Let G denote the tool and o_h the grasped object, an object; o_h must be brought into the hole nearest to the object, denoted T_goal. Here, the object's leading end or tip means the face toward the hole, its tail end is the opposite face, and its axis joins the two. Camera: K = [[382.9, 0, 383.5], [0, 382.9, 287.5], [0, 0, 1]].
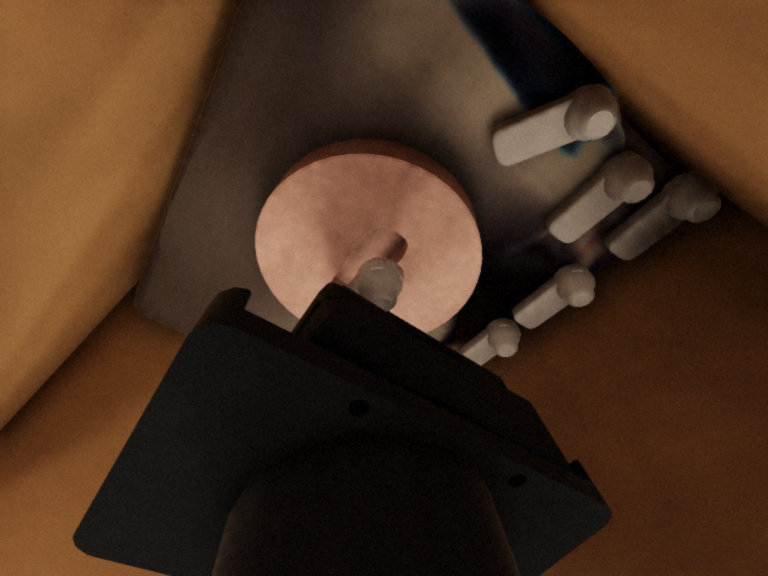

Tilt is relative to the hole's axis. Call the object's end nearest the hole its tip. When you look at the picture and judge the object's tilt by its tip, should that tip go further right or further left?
The tip should go further right.
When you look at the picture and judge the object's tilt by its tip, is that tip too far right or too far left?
The tip is too far left.
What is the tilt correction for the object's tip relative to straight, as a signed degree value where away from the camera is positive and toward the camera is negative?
+6°
